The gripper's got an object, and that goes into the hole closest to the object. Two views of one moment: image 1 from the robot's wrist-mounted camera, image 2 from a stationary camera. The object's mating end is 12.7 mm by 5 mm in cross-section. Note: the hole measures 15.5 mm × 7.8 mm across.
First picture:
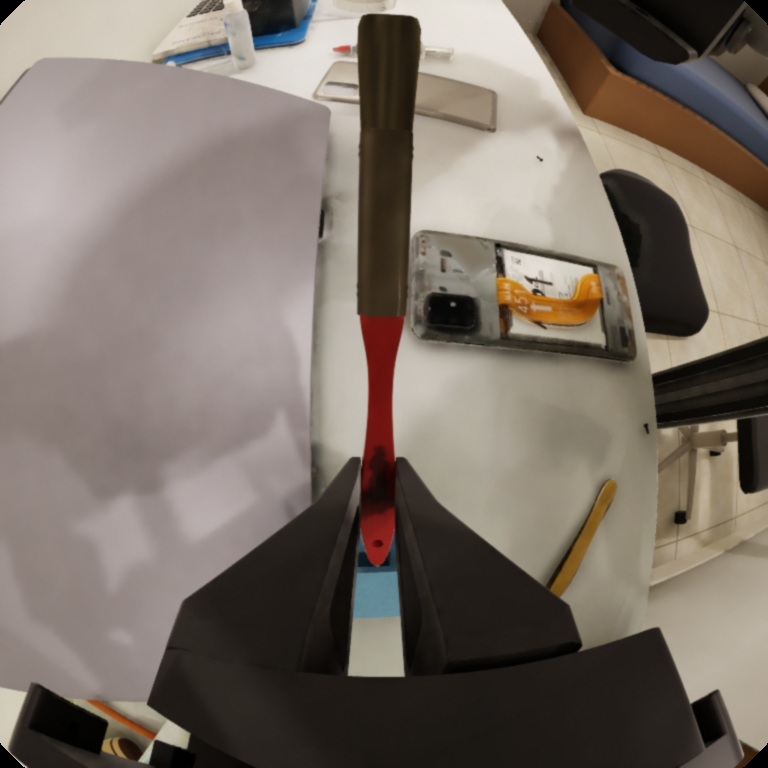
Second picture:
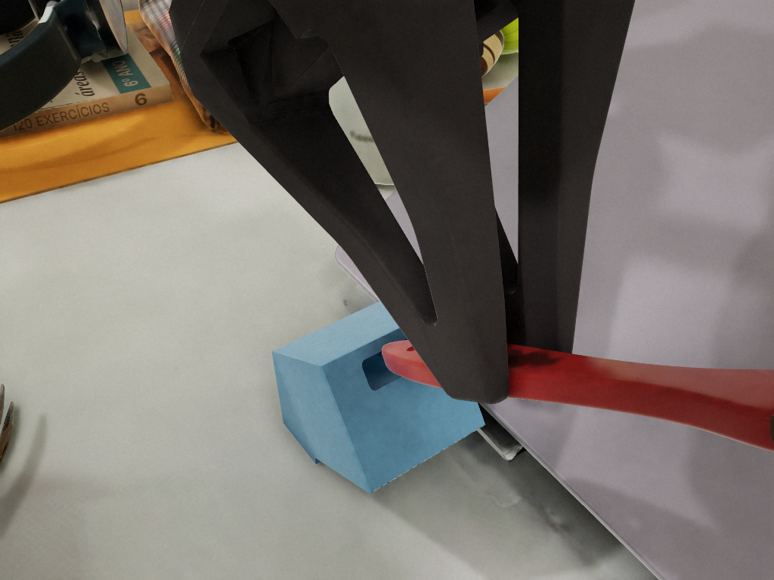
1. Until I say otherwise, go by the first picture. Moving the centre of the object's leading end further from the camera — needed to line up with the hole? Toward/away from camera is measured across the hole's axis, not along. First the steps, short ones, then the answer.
The first picture: leading end at (376, 561), hole at (372, 559)
The second picture: leading end at (388, 353), hole at (393, 363)
Let g be the gap along the axis, d the offset away from the first picture's camera, and s the offset to the right in the first picture
s ≈ 1.8 mm
In the first picture it looks -1.0 mm out along the axis: 0.62 g + 0.78 d - 0.01 s = -1.0
In the second picture it looks -1.8 mm across the axis (down is positive): 0.86 d + 0.5 s = -1.8
Solving: g = 2.4 mm, d = -3.1 mm
So: Yes
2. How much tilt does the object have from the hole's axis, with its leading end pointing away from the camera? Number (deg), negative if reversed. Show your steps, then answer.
If it were straight, the object would be seen about 38° from end-on
It's seen about 37° from end-on
Its tail end leans 38 - 37 = 1° nearer to the camera, so its leading end points further from the camera
So: 1
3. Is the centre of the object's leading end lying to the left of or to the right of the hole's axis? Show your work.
Leading end at (376, 561), hole at (372, 559)
Gap along the axis ≈ 2.3 mm
Pushed straight in, it lands at (376, 565)
Its miss has a component of 4.4 px to the right
Scale that way ≈ 2.52 px/mm
Offset = 4.4 / 2.52 = 1.7 mm
So: Right
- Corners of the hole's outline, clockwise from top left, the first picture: (352, 552), (390, 551), (392, 565), (353, 567)
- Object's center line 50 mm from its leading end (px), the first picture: (378, 463)
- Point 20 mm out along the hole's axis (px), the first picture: (373, 525)
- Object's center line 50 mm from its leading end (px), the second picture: (527, 372)
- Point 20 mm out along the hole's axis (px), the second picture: (437, 372)
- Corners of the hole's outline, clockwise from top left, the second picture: (360, 362), (415, 334), (426, 363), (371, 392)
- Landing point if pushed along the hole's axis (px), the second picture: (384, 353)
